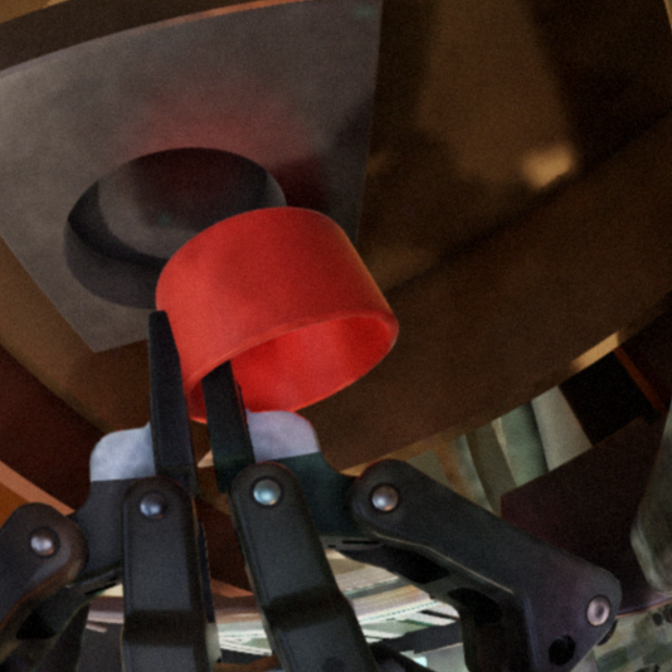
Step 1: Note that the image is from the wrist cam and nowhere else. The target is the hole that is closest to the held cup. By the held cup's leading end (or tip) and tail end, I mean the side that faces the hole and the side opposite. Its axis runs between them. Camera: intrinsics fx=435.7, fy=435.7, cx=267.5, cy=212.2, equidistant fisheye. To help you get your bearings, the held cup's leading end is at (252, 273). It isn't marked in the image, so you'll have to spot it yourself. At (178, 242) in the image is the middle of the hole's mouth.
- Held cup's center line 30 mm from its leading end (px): (292, 375)
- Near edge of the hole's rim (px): (144, 155)
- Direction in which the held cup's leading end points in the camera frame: [-0.32, -0.69, 0.65]
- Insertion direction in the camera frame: [-0.32, -0.68, 0.66]
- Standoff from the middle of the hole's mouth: 7.5 mm
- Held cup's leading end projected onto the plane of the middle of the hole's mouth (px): (244, 252)

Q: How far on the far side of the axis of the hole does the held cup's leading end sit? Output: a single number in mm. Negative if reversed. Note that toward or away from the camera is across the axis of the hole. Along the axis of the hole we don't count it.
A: 11.8

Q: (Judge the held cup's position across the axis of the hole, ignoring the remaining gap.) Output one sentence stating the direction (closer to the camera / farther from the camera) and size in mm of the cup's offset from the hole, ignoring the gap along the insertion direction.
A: The cup is 11.8 mm farther from the camera.

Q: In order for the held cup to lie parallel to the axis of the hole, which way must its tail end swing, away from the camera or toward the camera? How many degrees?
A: 0 deg
